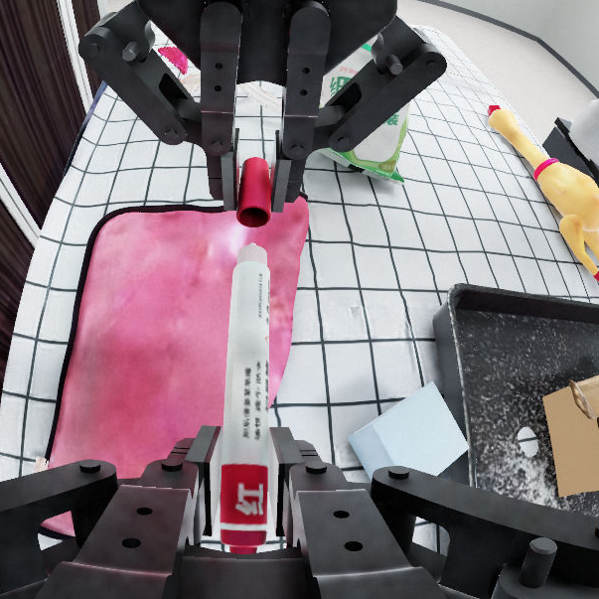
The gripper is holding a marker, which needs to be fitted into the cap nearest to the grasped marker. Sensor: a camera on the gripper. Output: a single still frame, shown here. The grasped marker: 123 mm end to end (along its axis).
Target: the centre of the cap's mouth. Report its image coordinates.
(253,217)

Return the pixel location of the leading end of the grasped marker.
(252,243)

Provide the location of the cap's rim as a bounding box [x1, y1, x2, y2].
[238, 207, 268, 226]

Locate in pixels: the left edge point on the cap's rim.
(238,217)

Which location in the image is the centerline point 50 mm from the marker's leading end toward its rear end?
(248,348)

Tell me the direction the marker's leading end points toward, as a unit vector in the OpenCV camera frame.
[0.00, -0.87, 0.50]

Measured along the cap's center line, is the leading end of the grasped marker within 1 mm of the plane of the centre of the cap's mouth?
no

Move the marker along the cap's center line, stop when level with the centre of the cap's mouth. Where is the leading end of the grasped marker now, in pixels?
(253,215)

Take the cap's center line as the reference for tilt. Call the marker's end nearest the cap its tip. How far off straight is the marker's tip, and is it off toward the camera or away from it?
4°, away from the camera

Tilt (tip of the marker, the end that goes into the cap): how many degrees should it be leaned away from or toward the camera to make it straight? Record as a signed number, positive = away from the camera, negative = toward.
-4°

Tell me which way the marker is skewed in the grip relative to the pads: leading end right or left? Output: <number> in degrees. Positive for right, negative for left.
1

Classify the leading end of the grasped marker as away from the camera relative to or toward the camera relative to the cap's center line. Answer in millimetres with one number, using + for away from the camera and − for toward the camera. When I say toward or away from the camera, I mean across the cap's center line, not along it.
-1.7

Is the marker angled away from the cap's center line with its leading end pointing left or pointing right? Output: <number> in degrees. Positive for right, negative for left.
1

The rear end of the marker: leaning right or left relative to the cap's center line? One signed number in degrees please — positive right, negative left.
-1
